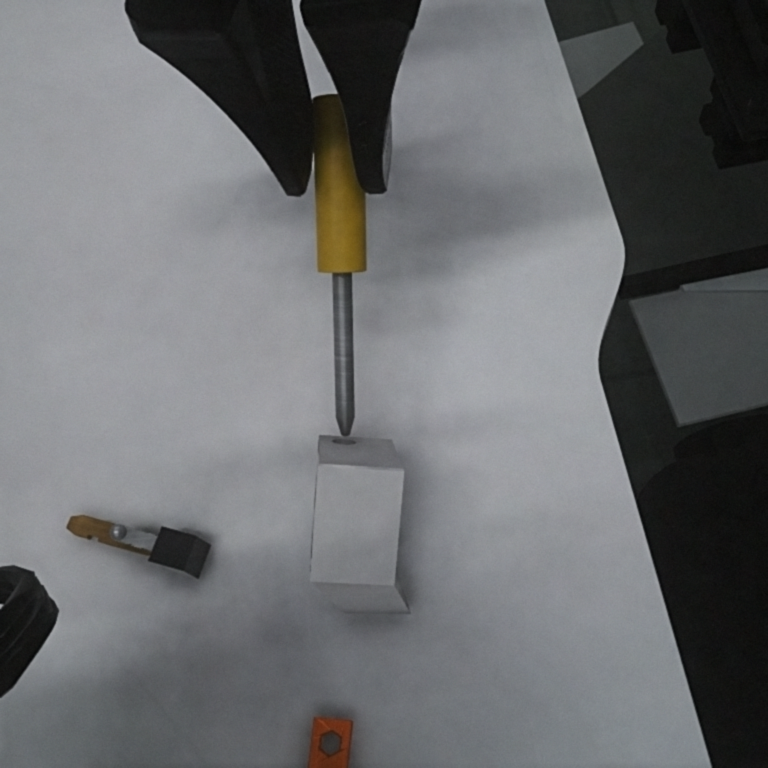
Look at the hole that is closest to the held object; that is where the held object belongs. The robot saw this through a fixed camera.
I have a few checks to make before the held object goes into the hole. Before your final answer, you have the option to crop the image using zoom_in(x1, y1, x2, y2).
zoom_in(260, 330, 390, 460)
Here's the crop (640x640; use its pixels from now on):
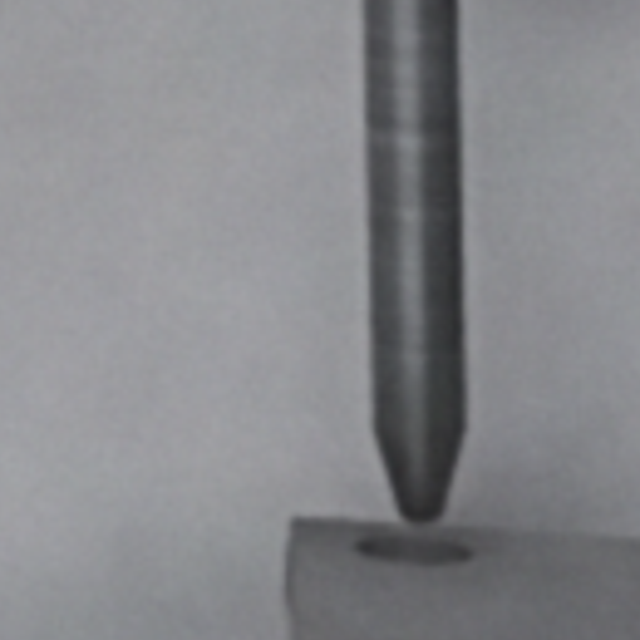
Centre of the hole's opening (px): x=415, y=550
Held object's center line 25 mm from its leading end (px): x=413, y=131
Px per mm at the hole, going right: 15.8
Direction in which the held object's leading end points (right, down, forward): [0.01, 0.98, 0.18]
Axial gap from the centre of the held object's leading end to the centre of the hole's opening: 2 mm
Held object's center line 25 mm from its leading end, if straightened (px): x=450, y=130
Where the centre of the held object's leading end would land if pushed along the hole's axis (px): x=419, y=545

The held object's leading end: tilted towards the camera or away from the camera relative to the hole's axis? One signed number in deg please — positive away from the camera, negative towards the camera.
2

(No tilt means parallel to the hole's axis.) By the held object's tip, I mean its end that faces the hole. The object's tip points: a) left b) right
b
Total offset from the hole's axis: 2 mm
